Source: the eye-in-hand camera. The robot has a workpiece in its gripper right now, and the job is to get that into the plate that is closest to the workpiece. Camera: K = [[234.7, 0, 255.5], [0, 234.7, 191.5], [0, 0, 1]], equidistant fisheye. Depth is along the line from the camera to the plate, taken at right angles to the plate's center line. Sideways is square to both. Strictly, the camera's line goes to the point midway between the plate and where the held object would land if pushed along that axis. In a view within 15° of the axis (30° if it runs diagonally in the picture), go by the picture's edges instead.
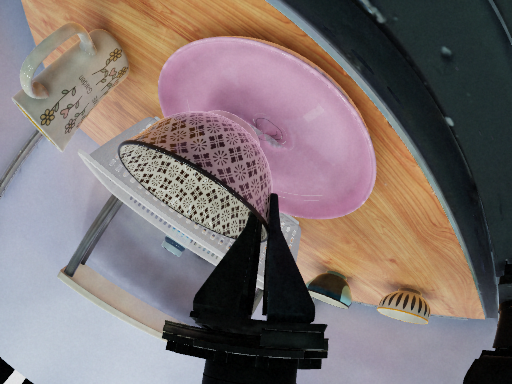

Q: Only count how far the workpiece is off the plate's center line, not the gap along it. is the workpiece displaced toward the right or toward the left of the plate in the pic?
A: toward the left

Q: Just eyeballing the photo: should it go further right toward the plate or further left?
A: It should go further right.

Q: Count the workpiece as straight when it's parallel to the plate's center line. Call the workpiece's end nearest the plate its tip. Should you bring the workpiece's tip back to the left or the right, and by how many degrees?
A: The right, 4°

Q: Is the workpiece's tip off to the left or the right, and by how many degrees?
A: The left, 4°

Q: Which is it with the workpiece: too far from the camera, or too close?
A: Too close to the camera, 9.1 mm.
